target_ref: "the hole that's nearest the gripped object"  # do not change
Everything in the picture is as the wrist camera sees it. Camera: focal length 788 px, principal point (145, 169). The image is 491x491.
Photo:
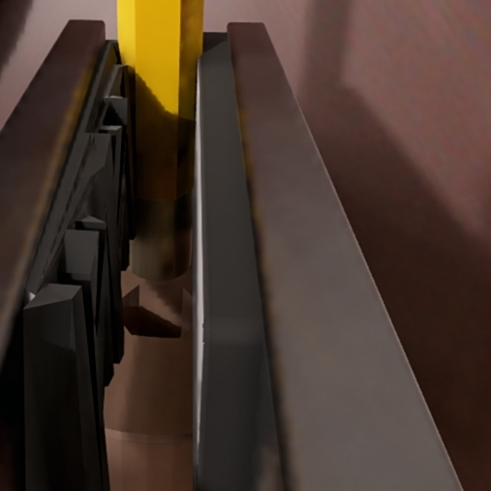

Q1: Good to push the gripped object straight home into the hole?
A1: Yes. It's lined up and straight, so guide it straight in.
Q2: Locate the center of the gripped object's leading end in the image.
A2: (158, 261)
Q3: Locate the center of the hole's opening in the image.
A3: (158, 309)
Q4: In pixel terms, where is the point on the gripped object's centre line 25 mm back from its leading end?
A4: (160, 45)
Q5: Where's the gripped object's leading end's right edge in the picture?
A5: (191, 261)
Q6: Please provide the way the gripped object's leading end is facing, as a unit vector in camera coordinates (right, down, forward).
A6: [0.00, 0.87, 0.49]
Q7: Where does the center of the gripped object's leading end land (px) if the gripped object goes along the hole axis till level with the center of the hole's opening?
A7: (157, 310)
